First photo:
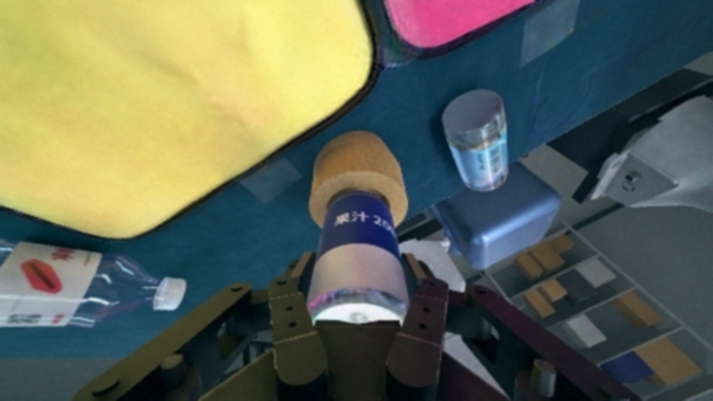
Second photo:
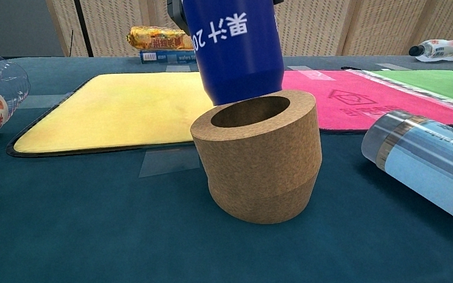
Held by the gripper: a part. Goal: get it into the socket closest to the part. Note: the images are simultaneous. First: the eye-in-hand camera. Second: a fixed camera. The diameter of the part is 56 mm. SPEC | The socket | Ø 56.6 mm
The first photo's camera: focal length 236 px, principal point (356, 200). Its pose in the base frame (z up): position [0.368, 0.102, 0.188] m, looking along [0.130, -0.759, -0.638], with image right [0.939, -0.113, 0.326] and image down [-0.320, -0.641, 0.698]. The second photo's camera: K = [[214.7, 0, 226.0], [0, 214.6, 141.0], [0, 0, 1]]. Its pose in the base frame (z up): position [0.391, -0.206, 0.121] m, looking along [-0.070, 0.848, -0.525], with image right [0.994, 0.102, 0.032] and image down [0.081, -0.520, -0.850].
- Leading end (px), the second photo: (247, 98)
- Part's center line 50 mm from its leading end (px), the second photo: (231, 22)
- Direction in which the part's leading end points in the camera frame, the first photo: [0.01, -0.53, 0.85]
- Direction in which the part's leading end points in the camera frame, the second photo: [0.23, 0.95, 0.20]
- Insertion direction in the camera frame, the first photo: [-0.01, -0.71, 0.71]
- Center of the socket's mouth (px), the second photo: (248, 110)
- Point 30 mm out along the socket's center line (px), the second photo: (238, 67)
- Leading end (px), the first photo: (358, 215)
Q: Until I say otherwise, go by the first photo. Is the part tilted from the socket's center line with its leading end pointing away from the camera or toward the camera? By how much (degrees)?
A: Away, 13°
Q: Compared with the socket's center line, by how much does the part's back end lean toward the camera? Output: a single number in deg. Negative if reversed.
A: 13
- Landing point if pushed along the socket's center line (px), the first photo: (358, 208)
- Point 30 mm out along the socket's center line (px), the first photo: (358, 238)
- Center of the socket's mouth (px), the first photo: (358, 210)
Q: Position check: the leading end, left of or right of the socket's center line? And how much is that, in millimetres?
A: Right, 0.2 mm
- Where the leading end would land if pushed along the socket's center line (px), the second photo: (249, 108)
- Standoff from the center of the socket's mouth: 8.0 mm
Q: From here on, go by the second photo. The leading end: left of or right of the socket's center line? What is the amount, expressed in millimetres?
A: Right, 0.7 mm
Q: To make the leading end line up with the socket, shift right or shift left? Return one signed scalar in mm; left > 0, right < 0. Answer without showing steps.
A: 0.7
